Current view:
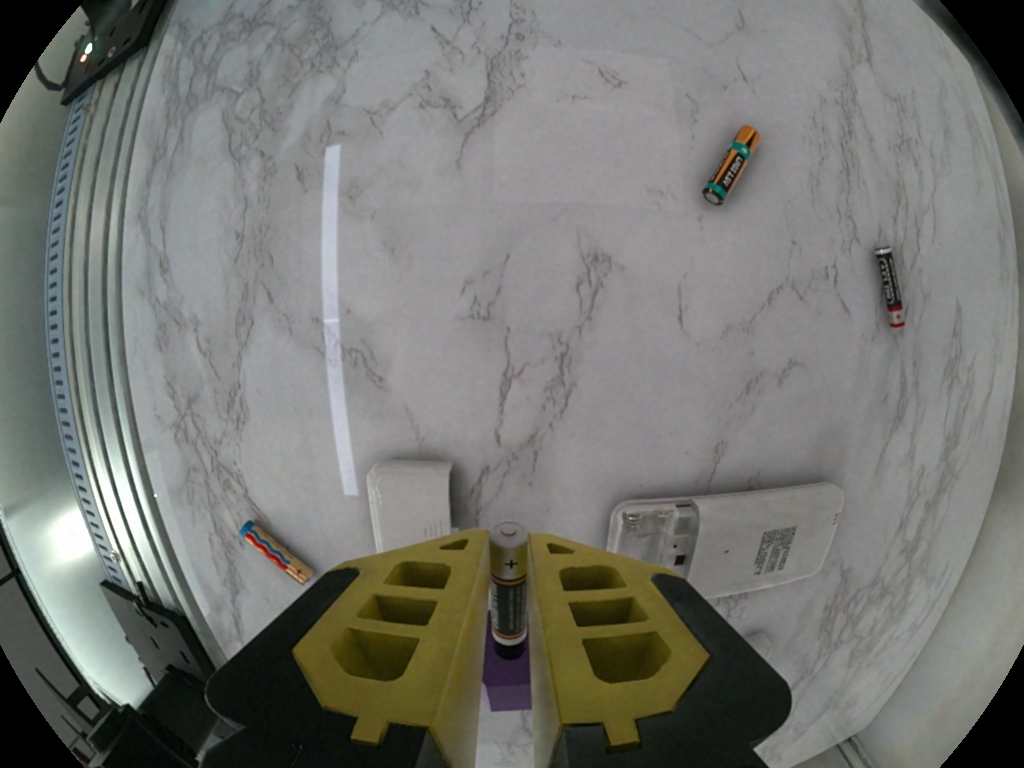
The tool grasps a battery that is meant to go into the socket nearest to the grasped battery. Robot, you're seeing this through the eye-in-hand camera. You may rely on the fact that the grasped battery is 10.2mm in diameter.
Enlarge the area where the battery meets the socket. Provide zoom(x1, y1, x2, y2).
zoom(420, 560, 570, 710)
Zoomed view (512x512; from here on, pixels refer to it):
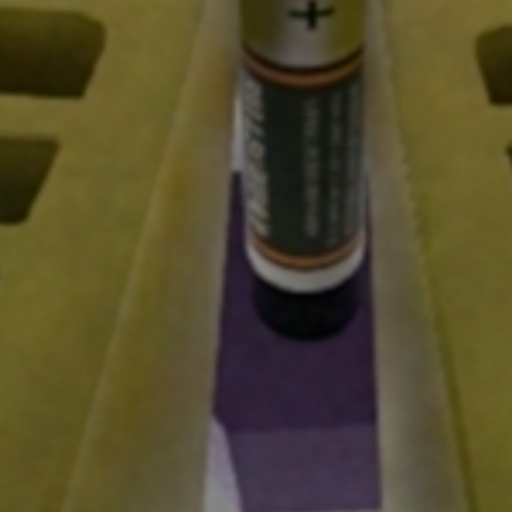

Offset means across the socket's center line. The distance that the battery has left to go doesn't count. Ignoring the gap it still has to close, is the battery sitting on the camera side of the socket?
Yes

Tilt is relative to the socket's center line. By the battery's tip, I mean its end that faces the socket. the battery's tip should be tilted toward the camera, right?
no

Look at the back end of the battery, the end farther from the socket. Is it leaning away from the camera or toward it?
Away

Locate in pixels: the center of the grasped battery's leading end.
(305, 248)

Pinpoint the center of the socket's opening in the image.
(306, 292)

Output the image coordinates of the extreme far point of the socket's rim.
(306, 244)

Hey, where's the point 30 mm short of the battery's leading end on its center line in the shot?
(304, 34)

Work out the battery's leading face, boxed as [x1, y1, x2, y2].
[248, 204, 363, 294]

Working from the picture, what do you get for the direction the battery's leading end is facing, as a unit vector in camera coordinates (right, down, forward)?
[0.00, 0.93, 0.36]

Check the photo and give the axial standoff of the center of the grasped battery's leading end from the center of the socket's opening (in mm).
21.1 mm

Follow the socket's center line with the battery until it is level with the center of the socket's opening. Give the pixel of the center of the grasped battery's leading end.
(305, 321)

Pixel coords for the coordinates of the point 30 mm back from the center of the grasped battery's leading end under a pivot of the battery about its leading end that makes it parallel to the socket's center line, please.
(304, 95)
